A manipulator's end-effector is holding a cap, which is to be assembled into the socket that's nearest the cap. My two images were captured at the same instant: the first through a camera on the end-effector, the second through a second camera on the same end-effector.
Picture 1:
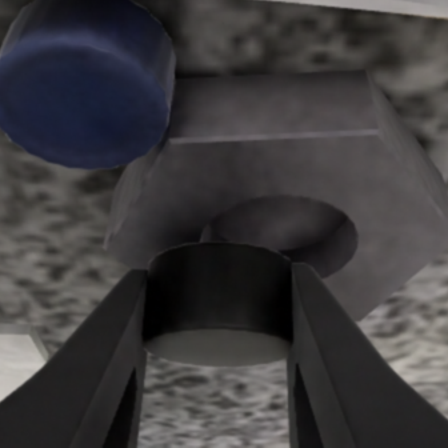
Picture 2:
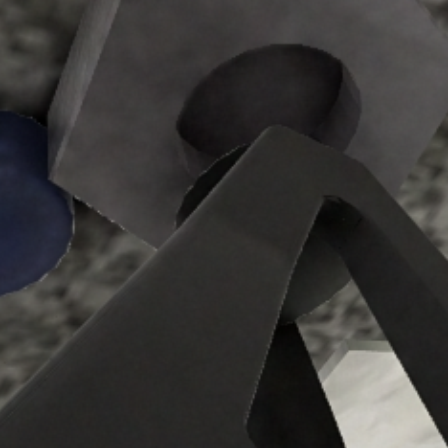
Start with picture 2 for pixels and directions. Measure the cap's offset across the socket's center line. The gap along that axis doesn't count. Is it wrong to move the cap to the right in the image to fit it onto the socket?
No

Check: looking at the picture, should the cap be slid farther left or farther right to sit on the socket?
Farther right

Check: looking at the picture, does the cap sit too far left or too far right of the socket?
Too far left

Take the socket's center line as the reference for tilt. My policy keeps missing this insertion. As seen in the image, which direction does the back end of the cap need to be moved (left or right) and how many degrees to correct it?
Left, 9 degrees

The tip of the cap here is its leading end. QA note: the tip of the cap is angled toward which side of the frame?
Left

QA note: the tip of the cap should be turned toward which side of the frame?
Right

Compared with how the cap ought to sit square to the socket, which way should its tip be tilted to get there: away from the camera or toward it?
Away from the camera

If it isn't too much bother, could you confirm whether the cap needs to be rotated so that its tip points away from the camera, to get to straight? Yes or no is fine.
Yes

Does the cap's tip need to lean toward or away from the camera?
It needs to lean away from the camera.

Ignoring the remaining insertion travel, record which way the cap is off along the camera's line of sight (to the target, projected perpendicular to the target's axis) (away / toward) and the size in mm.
Away, 8.2 mm

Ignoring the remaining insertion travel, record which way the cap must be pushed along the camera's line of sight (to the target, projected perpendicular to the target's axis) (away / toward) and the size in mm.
Toward, 8.2 mm

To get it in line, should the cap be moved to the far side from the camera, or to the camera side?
To the camera side, 8.2 mm.
